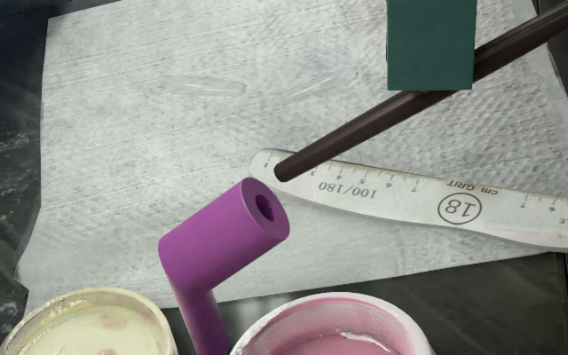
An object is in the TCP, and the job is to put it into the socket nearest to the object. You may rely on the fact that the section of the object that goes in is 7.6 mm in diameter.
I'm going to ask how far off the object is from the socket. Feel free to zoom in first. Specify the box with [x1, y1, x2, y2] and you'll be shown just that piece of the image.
[210, 100, 350, 240]
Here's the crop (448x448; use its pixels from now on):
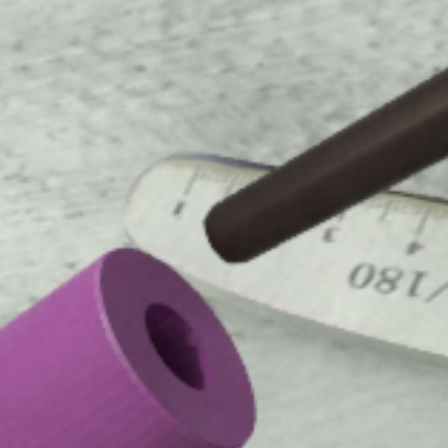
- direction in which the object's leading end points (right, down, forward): [-0.81, 0.45, 0.39]
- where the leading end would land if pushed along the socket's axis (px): (164, 278)
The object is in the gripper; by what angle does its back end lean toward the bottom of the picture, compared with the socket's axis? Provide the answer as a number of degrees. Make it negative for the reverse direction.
5.7
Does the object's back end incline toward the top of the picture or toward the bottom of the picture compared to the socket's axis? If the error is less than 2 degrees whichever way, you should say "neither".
down
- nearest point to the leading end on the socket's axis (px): (230, 310)
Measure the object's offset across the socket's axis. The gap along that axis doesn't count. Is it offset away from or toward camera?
Away
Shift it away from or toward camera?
Toward
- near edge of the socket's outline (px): (161, 359)
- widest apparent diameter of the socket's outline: 102 px
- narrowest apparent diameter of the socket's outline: 44 px
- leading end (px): (214, 242)
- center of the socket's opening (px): (179, 346)
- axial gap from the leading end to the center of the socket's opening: 6.7 mm
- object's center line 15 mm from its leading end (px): (339, 173)
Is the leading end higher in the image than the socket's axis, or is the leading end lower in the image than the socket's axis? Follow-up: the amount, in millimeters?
6.4 mm higher
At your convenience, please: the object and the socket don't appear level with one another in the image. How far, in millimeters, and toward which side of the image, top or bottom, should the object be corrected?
Toward the bottom, 6.4 mm
